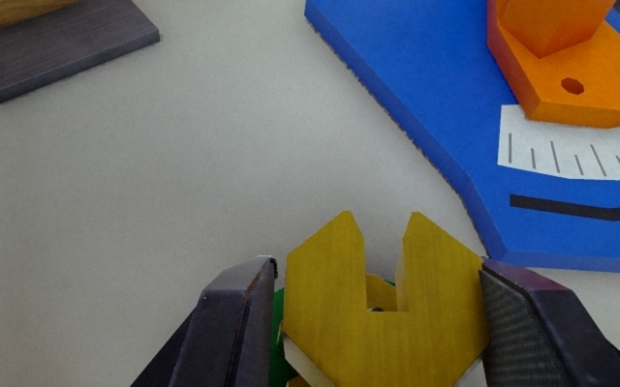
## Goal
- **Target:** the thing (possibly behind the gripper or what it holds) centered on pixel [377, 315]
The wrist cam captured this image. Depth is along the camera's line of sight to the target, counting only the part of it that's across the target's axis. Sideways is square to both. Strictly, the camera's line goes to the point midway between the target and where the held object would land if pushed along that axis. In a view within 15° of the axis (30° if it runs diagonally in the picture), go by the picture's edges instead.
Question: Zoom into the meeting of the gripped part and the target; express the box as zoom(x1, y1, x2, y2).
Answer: zoom(250, 107, 530, 387)
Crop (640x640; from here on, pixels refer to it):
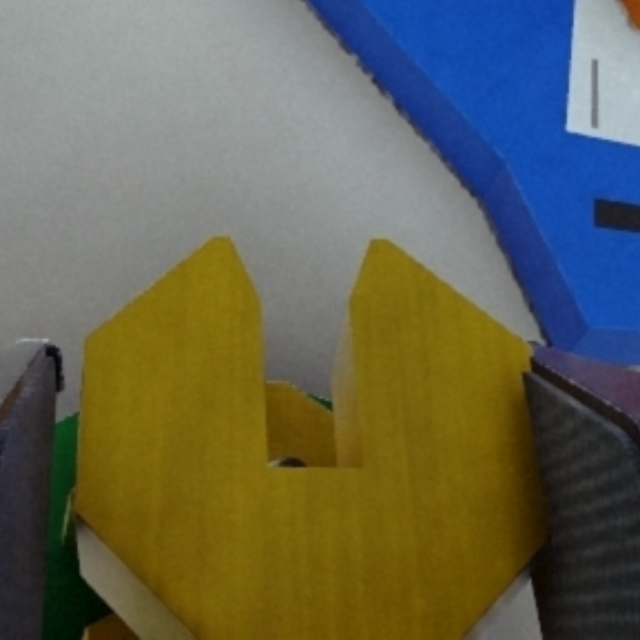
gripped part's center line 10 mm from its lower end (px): (309, 442)
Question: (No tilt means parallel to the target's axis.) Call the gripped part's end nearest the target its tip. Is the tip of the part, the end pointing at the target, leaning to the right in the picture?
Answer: Yes
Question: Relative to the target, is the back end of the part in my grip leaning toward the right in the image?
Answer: No
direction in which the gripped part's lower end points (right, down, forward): [0.01, 0.61, 0.79]
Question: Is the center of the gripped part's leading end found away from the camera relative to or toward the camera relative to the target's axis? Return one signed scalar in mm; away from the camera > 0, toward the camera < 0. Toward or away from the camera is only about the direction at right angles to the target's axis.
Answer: -4
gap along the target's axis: 5 mm
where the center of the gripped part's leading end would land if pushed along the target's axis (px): (286, 515)
